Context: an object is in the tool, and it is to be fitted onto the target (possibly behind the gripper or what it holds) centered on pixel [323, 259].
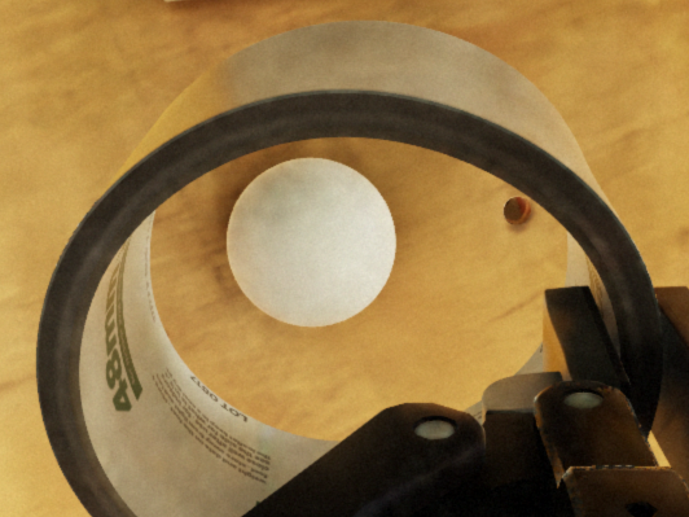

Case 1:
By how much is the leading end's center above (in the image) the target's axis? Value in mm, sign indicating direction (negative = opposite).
6.7
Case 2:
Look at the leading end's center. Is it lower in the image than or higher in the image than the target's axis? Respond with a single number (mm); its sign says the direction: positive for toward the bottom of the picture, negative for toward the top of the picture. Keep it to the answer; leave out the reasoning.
-6.7
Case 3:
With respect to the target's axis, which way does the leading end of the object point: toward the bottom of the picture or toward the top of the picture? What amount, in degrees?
11° up
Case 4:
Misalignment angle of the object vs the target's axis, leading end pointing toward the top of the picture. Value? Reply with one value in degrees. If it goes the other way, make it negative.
11
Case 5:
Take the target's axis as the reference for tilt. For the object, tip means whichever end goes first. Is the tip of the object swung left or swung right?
It's swung right.
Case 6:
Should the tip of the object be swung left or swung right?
It should be swung left.
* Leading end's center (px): (355, 263)
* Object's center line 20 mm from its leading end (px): (351, 309)
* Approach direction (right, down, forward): [-0.23, -0.26, 0.94]
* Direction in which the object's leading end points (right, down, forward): [-0.01, -0.44, 0.90]
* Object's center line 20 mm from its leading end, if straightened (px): (376, 287)
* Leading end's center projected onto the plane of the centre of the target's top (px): (327, 229)
